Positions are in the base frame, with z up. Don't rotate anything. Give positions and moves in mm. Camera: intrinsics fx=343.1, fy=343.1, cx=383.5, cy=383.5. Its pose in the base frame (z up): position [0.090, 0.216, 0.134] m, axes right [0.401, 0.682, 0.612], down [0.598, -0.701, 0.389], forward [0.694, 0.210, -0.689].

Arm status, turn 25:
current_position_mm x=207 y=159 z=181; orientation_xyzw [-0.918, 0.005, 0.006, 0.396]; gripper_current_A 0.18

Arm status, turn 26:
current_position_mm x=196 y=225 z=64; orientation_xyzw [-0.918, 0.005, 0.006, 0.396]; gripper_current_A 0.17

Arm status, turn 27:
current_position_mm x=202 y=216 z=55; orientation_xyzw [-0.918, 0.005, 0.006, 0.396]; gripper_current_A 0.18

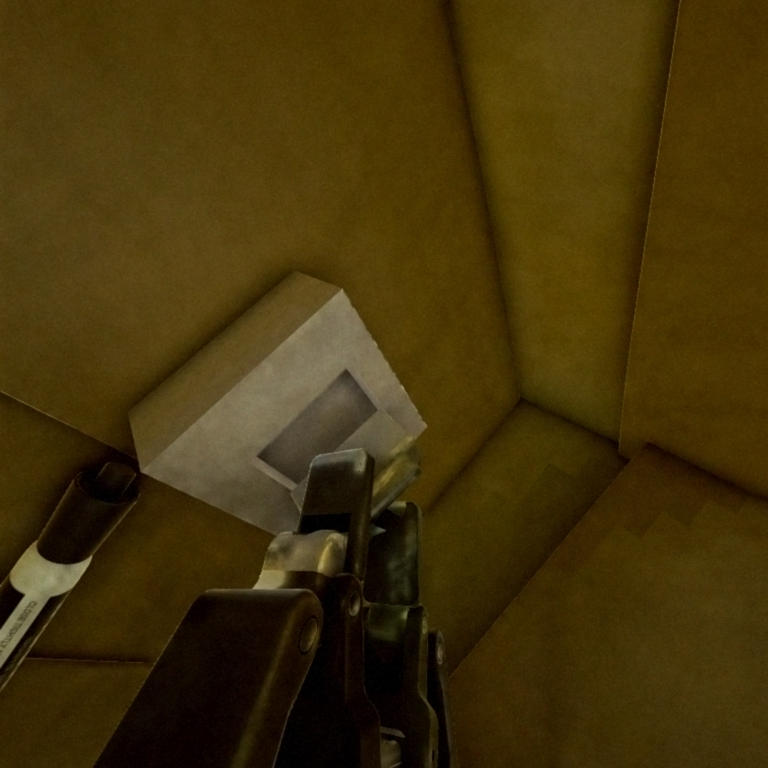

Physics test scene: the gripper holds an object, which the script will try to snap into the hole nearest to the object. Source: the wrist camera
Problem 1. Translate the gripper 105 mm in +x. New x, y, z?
x=307 y=216 z=55

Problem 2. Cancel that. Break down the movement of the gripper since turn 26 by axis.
x=6 y=-9 z=-9

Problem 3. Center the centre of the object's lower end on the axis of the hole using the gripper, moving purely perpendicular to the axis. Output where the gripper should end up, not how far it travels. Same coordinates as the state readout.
x=182 y=218 z=55
